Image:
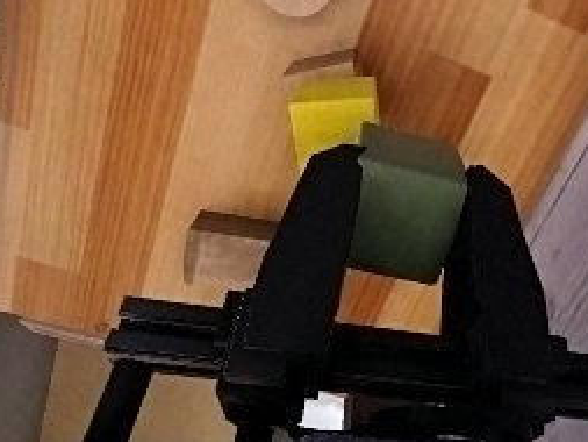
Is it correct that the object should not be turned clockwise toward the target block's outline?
Yes
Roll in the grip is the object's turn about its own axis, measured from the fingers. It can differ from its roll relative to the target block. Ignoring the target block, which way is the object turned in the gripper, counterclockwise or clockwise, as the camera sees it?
It's turned clockwise in the gripper.
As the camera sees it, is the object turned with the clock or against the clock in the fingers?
with
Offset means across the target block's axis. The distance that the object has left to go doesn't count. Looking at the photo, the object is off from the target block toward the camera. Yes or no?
Yes
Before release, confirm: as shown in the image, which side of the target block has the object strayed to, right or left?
Right
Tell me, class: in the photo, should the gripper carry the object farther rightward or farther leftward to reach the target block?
It should carry it farther leftward.
